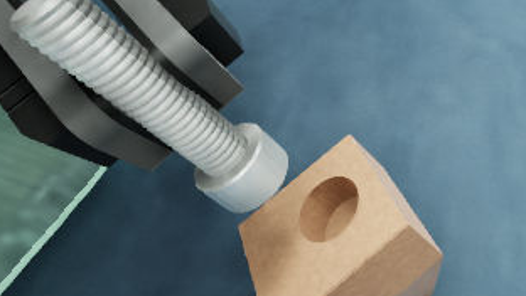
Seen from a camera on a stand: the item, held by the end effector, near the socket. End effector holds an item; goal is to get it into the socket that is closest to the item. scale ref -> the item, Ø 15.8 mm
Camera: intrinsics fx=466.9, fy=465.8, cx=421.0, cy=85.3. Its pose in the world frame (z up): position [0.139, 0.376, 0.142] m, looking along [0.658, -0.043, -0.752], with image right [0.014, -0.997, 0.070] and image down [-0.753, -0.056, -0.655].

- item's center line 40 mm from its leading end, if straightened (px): (82, 58)
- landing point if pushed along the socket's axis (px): (316, 219)
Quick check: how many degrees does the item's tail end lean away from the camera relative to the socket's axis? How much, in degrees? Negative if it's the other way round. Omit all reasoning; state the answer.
-1
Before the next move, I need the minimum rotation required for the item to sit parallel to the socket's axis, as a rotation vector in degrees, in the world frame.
[-3, -2, 1]
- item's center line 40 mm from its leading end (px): (94, 48)
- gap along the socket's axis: 21 mm
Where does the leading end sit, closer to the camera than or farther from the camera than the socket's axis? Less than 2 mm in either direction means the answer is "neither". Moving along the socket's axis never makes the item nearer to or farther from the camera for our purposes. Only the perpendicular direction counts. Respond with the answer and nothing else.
neither
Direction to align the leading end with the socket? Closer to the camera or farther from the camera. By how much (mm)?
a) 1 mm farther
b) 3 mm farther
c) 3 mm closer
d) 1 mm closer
d
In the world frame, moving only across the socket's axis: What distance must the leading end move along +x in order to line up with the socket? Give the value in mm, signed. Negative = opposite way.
+2
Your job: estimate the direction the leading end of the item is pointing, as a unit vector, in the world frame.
[-0.03, -0.45, -0.89]
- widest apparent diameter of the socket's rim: 74 px
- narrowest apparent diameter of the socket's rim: 50 px
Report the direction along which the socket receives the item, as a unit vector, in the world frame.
[0.00, -0.49, -0.87]
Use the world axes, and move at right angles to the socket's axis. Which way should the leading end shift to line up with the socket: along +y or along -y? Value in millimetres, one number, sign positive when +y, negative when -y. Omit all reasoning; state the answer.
-3
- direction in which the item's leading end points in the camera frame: [0.39, 0.64, 0.67]
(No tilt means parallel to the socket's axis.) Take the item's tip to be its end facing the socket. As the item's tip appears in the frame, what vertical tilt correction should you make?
Tip tilted up
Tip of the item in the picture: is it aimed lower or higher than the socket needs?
lower
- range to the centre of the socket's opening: 11.8 cm
